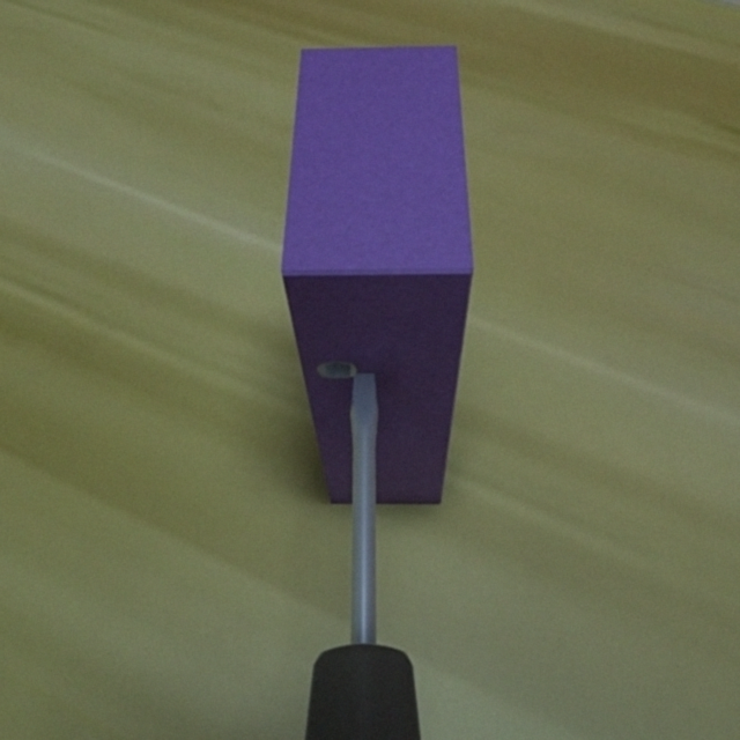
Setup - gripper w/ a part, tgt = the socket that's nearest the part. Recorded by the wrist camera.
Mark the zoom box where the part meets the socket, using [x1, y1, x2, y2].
[270, 300, 530, 560]
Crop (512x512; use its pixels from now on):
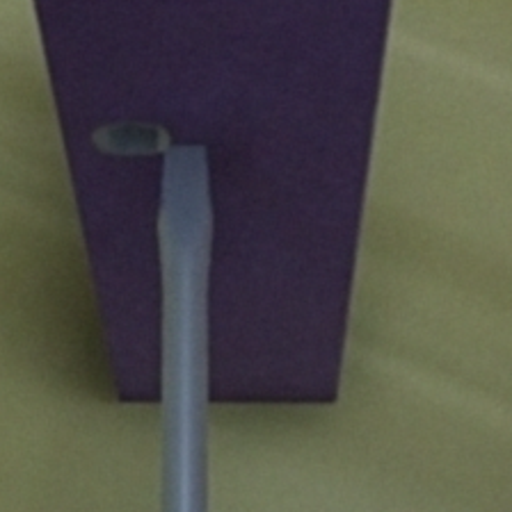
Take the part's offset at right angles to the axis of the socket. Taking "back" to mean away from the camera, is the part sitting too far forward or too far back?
too far forward
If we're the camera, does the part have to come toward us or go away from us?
away from us
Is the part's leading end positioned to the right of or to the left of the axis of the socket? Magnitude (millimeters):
right, 5 mm
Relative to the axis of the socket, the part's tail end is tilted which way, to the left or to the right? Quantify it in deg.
0°
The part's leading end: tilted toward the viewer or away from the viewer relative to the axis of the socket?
away
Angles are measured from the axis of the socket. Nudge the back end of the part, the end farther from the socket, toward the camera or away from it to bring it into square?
Away from it
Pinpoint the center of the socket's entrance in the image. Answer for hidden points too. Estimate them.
[131, 139]
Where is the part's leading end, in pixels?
[185, 148]
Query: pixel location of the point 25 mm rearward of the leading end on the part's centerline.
[184, 416]
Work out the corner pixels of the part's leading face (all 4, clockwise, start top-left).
[164, 145], [206, 144], [207, 151], [164, 152]
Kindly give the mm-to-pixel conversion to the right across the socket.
11.5
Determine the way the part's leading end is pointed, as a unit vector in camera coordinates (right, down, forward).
[0.00, -0.80, 0.60]
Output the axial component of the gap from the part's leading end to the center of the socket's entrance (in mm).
2 mm
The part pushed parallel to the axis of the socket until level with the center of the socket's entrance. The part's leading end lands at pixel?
[186, 124]
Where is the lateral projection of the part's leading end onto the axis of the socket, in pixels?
[130, 162]
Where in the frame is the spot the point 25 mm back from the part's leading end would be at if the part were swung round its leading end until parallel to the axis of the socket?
[180, 430]
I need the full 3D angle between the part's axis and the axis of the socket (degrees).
6°
